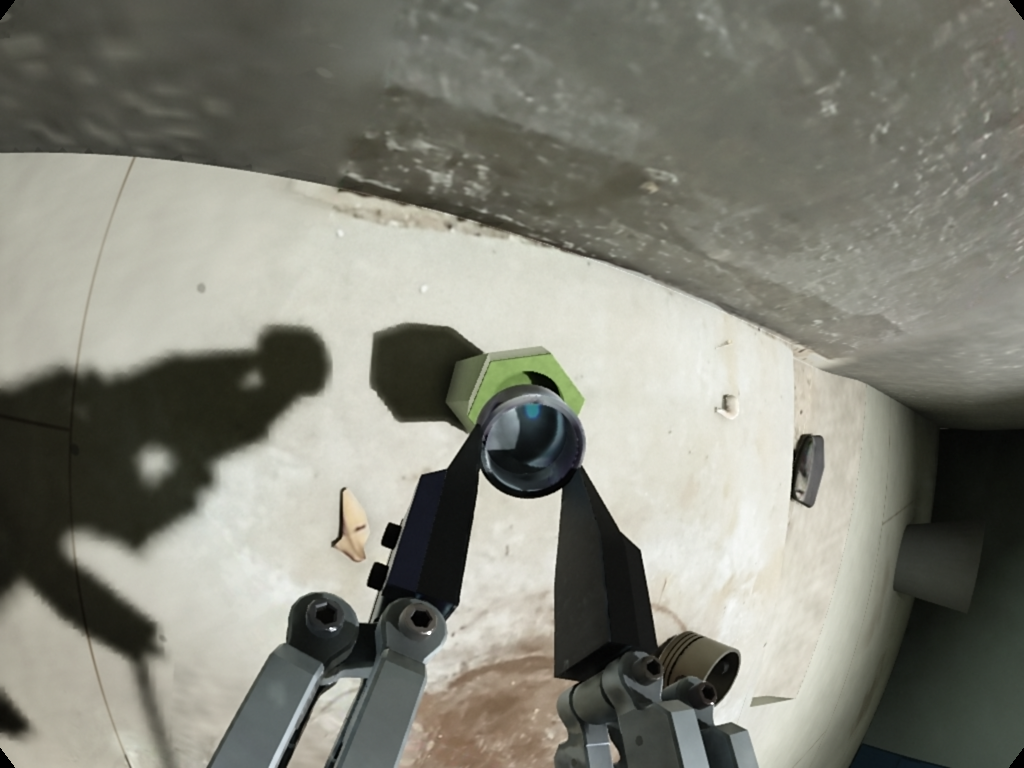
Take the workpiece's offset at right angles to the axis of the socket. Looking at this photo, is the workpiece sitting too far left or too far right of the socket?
It's sitting too far left.
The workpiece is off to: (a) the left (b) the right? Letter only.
a
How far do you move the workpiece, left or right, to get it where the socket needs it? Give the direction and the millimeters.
5.4 mm right
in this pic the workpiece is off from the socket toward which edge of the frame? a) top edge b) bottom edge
a
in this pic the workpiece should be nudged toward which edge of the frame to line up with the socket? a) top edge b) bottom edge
b
